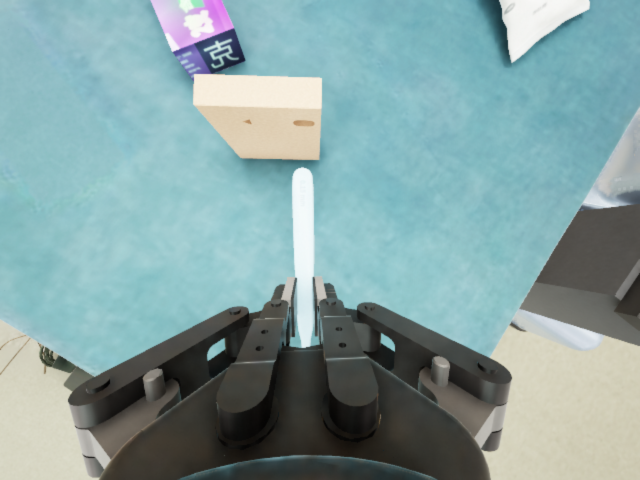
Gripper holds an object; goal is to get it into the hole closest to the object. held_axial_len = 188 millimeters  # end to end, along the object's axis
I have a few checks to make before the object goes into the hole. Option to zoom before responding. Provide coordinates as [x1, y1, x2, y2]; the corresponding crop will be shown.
[210, 90, 360, 240]
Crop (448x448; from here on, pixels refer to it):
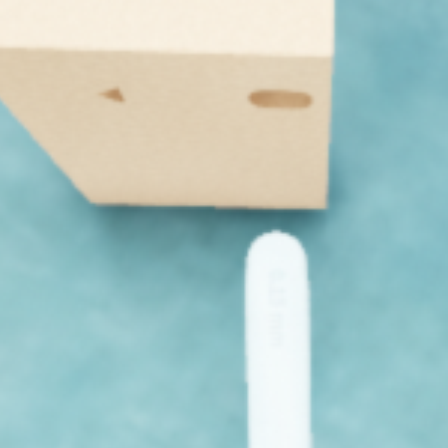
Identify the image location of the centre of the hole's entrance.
[280, 99]
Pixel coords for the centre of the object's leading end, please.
[276, 233]
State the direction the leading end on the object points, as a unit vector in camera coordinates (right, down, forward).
[-0.01, -0.98, 0.19]
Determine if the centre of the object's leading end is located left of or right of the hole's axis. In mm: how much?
Left, 0.3 mm
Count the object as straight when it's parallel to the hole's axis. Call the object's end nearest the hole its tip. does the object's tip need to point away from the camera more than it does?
no
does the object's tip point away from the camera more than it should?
yes
